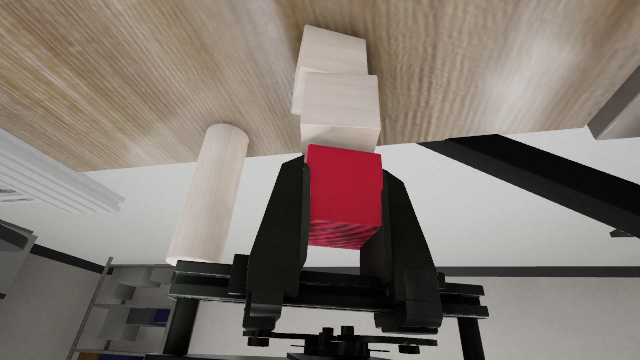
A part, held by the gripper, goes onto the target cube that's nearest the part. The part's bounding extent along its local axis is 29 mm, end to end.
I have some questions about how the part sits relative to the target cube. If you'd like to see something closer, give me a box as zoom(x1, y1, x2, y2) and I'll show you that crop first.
zoom(260, 90, 450, 280)
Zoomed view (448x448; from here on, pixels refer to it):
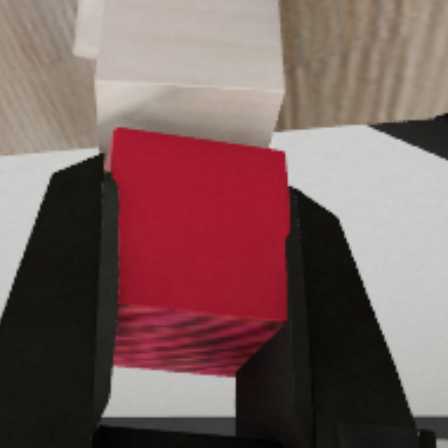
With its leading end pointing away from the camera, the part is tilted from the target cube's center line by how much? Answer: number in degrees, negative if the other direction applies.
-1
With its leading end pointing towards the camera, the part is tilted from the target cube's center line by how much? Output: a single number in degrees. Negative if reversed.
+1
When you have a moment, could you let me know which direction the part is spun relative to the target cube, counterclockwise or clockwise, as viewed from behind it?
Clockwise
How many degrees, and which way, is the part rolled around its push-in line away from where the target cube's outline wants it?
10° clockwise.
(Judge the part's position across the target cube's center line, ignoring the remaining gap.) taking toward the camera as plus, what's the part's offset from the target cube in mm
-6 mm
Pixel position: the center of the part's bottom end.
(181, 184)
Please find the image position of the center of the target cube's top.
(183, 144)
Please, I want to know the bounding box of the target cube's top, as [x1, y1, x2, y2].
[93, 82, 287, 194]
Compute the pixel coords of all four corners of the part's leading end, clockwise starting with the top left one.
(114, 125), (288, 150), (235, 231), (92, 213)
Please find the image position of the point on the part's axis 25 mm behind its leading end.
(180, 318)
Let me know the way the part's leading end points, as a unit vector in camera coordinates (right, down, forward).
[0.04, -0.87, 0.49]
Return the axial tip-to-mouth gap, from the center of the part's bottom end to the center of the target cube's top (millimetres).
4 mm
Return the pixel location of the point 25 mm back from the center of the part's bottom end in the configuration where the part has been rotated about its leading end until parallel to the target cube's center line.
(178, 316)
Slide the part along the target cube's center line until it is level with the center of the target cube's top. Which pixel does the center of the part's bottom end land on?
(182, 163)
